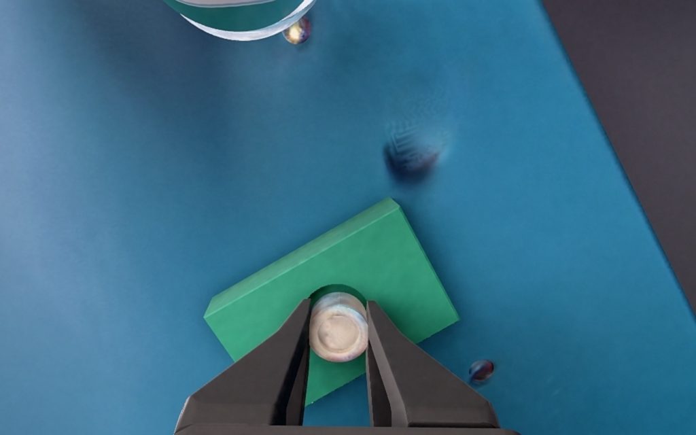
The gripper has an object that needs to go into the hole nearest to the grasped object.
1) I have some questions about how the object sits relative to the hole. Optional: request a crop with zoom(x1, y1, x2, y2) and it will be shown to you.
zoom(270, 250, 390, 370)
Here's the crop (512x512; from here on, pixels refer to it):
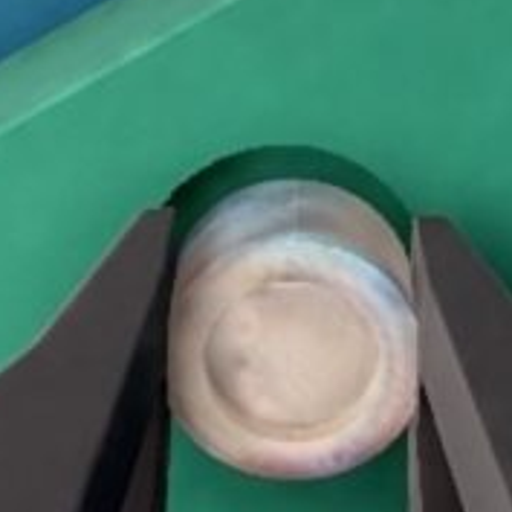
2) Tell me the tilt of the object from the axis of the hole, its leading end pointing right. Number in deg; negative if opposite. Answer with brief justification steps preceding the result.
Leading end at (292, 293)
10 mm back along its center line: (293, 344)
If it were straight, that would be at (303, 344)
The difference has a component of 9.7 px left
At about 11.79 px/mm, that's 9.7 / 11.79 = 0.8 mm
Its back end leans asin(0.8 / 10) = 5° that way, so its leading end points right
Answer: 5
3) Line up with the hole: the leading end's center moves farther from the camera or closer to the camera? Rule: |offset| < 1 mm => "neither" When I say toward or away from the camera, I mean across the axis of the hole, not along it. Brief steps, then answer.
Leading end at (292, 293), hole at (283, 287)
Gap along the axis ≈ 3.1 mm
Pushed straight in, it lands at (289, 279)
Its miss has a component of 6.2 px closer to the camera
Scale that way ≈ 10.17 px/mm
Offset = 6.2 / 10.17 = 0.6 mm
Answer: neither
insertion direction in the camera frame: [-0.11, -0.21, 0.97]
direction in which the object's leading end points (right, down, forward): [-0.03, -0.21, 0.98]
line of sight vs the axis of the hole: 25°
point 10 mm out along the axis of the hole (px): (293, 336)
